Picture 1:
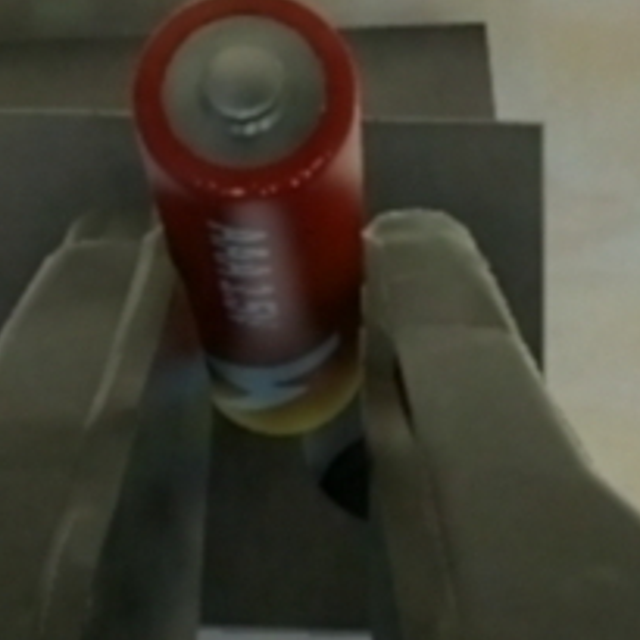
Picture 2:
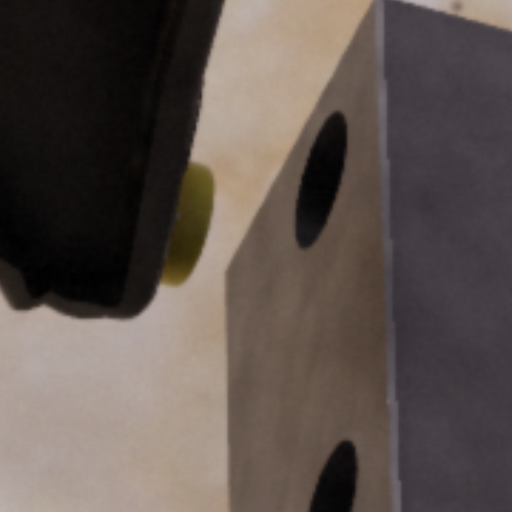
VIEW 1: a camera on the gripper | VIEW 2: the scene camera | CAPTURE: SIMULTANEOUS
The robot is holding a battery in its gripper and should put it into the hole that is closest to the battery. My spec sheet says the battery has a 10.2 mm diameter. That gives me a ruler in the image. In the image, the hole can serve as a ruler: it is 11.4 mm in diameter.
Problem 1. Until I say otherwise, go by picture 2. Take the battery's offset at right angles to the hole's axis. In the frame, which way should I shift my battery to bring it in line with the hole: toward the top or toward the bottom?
top

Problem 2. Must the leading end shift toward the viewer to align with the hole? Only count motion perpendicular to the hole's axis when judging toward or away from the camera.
no

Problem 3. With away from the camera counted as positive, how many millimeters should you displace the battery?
3.3 mm

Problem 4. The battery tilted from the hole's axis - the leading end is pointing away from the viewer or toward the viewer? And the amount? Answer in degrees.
0°

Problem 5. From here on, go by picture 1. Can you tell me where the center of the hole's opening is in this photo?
(393, 434)

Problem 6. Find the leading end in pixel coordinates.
(282, 353)

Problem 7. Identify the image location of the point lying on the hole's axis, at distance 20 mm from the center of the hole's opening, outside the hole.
(392, 349)

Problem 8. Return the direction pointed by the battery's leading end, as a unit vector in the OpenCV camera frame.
[0.05, 0.43, 0.90]

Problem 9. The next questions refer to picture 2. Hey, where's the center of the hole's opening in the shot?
(320, 180)

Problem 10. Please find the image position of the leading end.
(198, 228)

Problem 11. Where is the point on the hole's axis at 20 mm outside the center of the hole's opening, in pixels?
(86, 117)

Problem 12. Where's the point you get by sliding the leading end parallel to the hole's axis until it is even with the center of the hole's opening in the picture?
(311, 258)

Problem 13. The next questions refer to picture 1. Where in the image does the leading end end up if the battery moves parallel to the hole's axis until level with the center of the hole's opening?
(289, 393)
